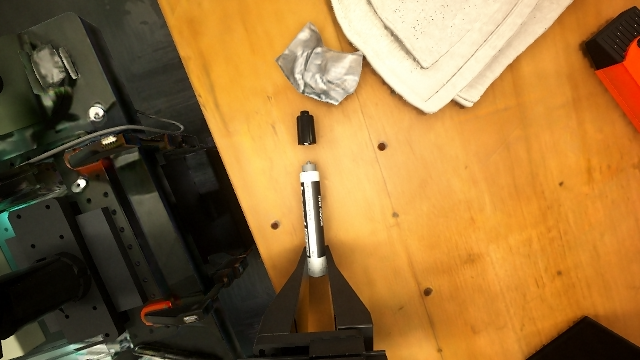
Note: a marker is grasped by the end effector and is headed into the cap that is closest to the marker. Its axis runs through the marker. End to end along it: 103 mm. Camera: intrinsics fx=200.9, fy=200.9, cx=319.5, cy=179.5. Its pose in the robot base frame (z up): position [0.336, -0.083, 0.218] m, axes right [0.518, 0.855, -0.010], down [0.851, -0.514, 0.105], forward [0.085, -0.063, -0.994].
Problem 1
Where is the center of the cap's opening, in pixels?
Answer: (307, 144)

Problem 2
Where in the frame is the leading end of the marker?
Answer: (308, 160)

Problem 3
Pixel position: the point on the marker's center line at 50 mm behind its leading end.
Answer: (313, 214)

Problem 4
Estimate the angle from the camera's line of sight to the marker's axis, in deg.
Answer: 81.7°

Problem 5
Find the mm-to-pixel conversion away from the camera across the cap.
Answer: 0.1

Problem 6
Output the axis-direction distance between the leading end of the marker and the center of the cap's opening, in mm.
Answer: 15 mm

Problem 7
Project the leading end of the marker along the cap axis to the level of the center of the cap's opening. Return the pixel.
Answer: (307, 144)

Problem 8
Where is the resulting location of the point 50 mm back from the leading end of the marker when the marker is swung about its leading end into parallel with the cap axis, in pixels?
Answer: (312, 213)

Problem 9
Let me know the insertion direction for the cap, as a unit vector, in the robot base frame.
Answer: [-0.89, 0.45, 0.00]

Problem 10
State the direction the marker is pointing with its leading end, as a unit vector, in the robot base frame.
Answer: [-0.89, 0.43, -0.15]

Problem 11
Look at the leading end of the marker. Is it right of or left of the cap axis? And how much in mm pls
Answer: 0 mm

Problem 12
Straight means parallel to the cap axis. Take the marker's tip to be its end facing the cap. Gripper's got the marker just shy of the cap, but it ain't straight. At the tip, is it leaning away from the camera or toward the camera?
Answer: Away

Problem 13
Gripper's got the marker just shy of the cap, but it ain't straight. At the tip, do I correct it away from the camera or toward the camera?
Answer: Toward

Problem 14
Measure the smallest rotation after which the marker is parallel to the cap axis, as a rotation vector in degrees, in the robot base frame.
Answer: [4, 8, -1]

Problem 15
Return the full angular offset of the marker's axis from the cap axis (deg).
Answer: 8.4°
